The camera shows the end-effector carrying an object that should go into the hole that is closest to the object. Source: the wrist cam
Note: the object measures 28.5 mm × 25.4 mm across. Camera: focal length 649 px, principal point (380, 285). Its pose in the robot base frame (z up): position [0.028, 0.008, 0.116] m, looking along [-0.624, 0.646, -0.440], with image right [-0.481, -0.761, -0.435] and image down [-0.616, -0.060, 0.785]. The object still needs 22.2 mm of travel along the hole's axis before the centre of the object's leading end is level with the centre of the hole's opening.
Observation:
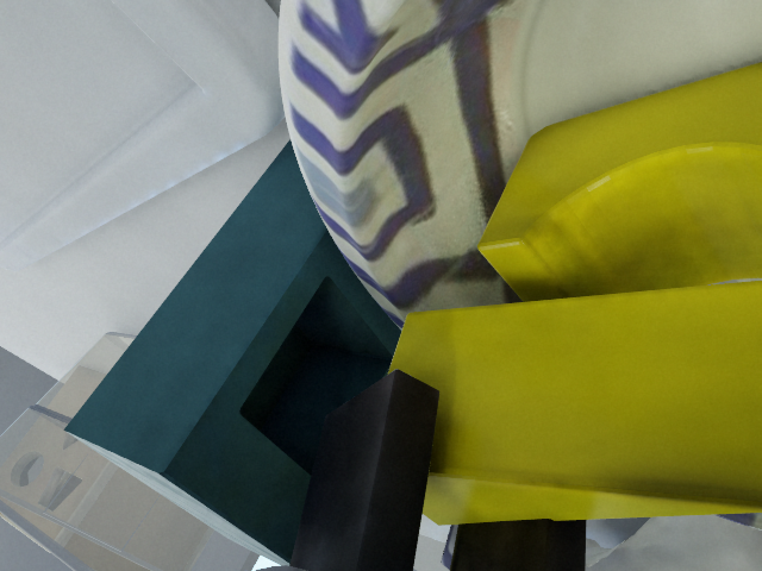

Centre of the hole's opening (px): (325, 381)
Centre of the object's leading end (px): (421, 419)
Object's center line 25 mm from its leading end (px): (558, 423)
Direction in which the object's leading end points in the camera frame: [-0.79, 0.10, 0.60]
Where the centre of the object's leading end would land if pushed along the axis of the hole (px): (330, 397)
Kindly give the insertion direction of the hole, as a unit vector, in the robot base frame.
[0.00, 1.00, 0.00]
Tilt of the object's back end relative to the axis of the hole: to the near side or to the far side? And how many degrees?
0°
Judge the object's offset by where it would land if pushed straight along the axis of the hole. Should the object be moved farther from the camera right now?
No
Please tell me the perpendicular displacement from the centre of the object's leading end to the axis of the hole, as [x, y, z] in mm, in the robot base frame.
[3.3, 0.0, -1.6]
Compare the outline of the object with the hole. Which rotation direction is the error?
Counterclockwise
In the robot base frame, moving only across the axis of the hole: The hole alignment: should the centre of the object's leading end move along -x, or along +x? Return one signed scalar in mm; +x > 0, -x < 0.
3.3
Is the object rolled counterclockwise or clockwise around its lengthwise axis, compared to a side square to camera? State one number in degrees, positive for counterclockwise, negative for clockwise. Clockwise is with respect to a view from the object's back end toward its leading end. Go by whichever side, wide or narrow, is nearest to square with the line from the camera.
-26
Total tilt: 10°
